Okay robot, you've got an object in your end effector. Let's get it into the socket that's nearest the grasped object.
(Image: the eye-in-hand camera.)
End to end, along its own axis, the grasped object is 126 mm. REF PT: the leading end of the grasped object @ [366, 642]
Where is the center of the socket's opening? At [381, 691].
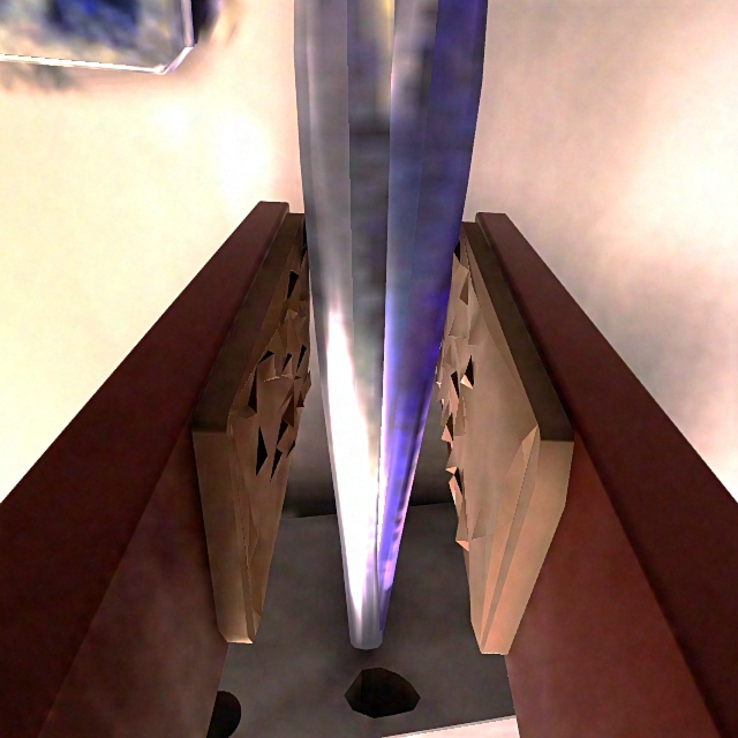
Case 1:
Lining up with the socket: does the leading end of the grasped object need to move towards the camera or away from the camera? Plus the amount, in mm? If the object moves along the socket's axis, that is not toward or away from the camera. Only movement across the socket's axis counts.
Towards, 7.9 mm
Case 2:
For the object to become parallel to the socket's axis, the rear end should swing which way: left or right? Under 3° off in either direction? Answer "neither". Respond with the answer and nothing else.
neither
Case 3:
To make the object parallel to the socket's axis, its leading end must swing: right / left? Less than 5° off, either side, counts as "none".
none
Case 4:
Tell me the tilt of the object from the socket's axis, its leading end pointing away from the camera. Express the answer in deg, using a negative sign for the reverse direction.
1
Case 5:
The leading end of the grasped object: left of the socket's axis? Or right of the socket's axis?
Left
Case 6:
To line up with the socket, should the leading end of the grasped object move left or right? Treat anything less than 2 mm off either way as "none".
Right
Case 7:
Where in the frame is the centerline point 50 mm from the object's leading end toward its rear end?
[373, 438]
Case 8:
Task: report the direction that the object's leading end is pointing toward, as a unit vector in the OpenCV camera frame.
[-0.02, 0.84, 0.54]
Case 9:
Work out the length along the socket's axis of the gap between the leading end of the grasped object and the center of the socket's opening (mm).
1.8 mm
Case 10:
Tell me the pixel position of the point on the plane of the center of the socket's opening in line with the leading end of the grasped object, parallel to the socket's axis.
[366, 647]
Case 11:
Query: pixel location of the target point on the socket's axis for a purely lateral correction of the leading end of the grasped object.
[381, 685]
